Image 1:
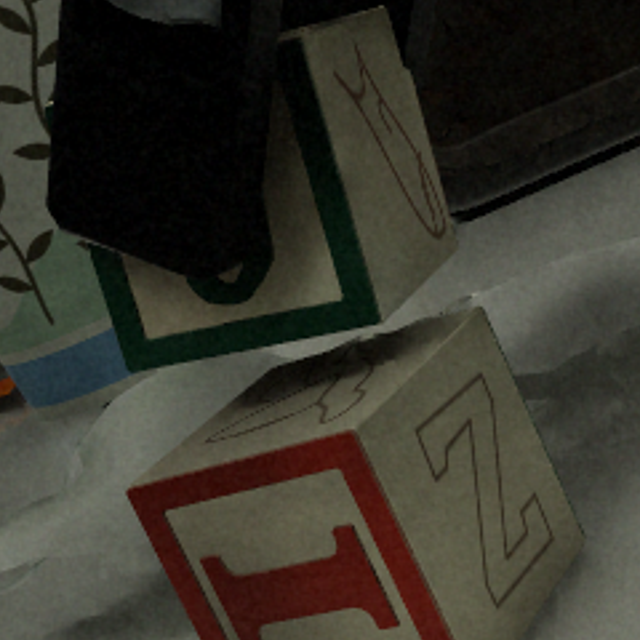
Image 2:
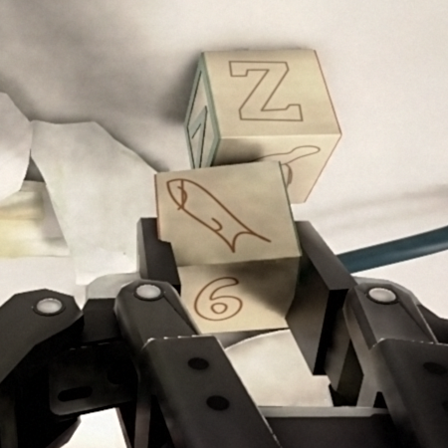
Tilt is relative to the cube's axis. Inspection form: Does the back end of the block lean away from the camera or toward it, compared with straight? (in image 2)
The back end leans 9° toward the camera.

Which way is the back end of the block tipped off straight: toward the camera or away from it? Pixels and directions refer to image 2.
The back end is tipped toward the camera.

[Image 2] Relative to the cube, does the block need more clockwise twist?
Yes.

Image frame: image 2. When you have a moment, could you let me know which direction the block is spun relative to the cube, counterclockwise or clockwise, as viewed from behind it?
Counterclockwise

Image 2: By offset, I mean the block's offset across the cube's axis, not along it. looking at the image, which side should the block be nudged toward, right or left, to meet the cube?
right

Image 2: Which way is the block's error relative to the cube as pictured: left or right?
Left

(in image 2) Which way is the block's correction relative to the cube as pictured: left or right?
Right

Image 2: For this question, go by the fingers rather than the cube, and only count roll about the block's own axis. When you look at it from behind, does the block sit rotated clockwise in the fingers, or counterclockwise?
counterclockwise

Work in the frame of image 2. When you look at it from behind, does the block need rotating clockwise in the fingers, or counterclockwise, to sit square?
clockwise

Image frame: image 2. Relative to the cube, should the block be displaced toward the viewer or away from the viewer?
Toward the viewer
